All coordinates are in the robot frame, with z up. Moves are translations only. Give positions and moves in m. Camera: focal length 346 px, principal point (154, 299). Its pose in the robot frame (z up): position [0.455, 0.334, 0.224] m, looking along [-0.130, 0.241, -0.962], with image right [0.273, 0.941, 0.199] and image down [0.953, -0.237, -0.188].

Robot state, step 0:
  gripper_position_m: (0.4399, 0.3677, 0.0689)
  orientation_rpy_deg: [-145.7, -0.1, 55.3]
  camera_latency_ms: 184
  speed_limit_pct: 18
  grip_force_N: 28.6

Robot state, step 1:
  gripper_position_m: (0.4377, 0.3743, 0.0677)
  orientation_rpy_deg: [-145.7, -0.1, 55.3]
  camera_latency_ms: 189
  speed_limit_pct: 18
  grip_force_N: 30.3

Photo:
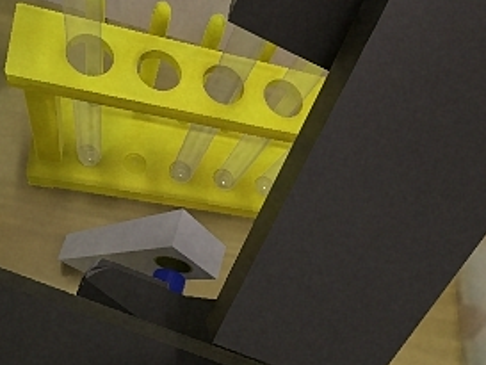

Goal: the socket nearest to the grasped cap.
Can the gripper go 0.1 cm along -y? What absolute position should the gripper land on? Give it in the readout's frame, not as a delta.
(0.4377, 0.3733, 0.0677)
